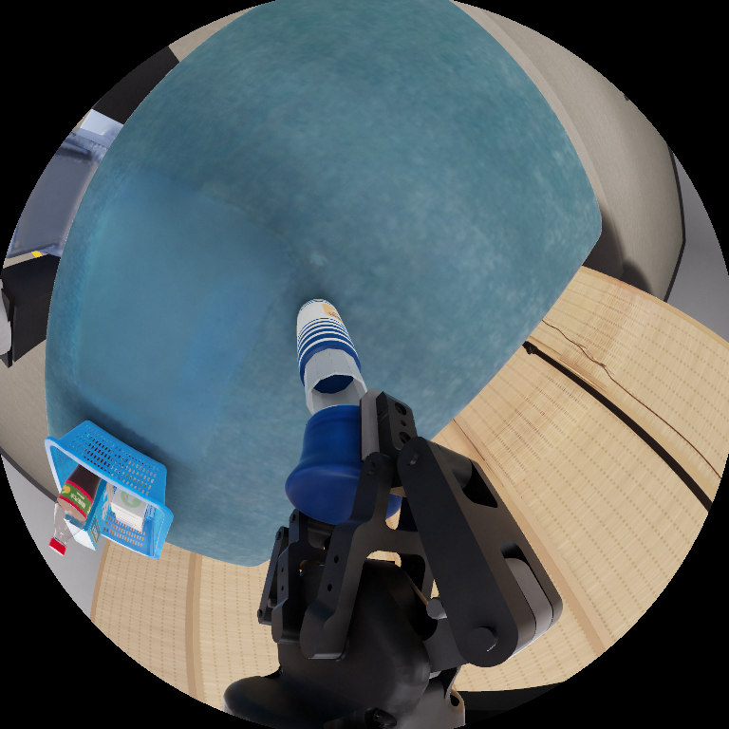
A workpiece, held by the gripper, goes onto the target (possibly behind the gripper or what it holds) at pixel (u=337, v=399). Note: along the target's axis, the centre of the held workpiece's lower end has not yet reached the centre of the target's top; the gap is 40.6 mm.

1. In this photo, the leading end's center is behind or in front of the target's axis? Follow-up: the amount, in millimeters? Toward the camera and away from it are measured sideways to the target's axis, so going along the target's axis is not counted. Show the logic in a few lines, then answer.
Leading end at (350, 439), target at (337, 399)
Gap along the axis ≈ 40.6 mm
Pushed straight on, it lands at (337, 394)
Its miss has a component of 5.1 px toward the viewer
Scale that way ≈ 1.27 px/mm
Offset = 5.1 / 1.27 = 4.0 mm
So: in front, 4.0 mm
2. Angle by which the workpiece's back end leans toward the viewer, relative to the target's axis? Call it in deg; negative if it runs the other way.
0
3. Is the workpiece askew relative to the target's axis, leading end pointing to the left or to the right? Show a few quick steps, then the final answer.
Leading end at (350, 439)
30 mm back along its center line: (344, 489)
If it were straight, that would be at (364, 486)
The difference has a component of 19.9 px to the left
At about 2.34 px/mm, that's 19.9 / 2.34 = 8.5 mm
Its back end leans asin(8.5 / 30) = 16° that way, so its leading end points to the right
So: right
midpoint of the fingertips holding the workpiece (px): (351, 436)
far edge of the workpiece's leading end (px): (358, 466)
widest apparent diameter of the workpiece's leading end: 92 px
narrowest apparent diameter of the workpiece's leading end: 62 px
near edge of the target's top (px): (330, 373)
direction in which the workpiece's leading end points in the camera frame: [0.04, -0.52, 0.86]
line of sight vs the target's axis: 37 degrees
